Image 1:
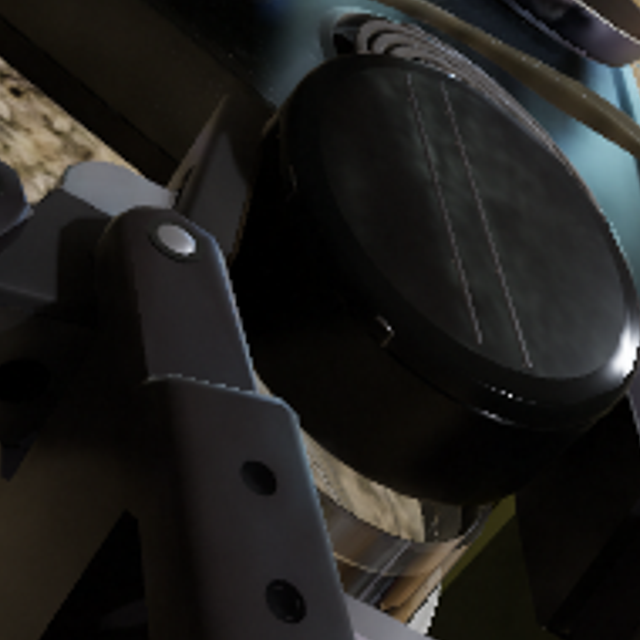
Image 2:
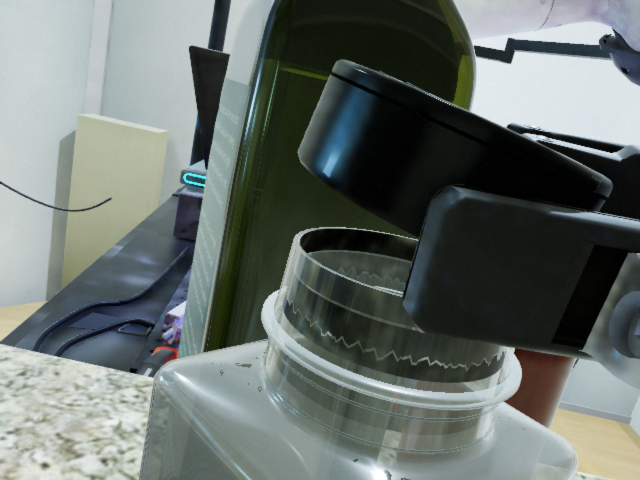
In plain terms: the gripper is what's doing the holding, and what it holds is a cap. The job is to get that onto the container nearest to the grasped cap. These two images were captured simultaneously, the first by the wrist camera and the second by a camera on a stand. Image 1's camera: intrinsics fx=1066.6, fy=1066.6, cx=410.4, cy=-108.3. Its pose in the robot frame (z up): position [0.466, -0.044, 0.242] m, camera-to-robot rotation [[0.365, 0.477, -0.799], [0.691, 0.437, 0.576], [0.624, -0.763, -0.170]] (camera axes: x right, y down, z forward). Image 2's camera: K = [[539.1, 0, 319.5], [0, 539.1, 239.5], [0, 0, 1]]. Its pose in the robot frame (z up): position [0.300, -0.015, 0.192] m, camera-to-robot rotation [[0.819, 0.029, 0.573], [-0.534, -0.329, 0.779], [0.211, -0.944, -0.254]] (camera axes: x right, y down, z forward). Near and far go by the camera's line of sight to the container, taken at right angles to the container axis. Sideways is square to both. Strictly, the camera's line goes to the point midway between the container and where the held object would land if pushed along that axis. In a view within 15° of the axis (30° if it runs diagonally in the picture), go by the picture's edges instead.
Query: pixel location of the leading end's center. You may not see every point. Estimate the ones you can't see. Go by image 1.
x=390, y=299

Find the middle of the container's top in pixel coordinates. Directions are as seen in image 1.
x=357, y=376

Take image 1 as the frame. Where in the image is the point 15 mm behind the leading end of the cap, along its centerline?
x=456, y=228

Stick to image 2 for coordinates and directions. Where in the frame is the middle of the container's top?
x=407, y=260

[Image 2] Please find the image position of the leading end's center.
x=424, y=209

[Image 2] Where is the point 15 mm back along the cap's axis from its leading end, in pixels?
x=460, y=139

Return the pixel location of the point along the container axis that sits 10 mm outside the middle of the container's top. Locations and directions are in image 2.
x=420, y=214

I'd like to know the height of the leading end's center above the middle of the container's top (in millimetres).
11.6 mm

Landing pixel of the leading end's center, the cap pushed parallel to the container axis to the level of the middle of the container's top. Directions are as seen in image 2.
x=409, y=264

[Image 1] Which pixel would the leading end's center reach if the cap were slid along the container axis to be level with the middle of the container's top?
x=337, y=359

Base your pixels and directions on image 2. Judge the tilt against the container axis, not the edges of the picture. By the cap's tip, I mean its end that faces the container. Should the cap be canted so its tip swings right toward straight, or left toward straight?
Right

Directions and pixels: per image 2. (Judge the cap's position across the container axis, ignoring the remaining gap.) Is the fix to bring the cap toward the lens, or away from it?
Away from the lens, 3.4 mm.

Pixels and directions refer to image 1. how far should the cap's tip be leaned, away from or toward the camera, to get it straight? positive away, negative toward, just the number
-12°

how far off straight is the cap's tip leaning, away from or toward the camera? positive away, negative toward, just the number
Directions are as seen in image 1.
+12°
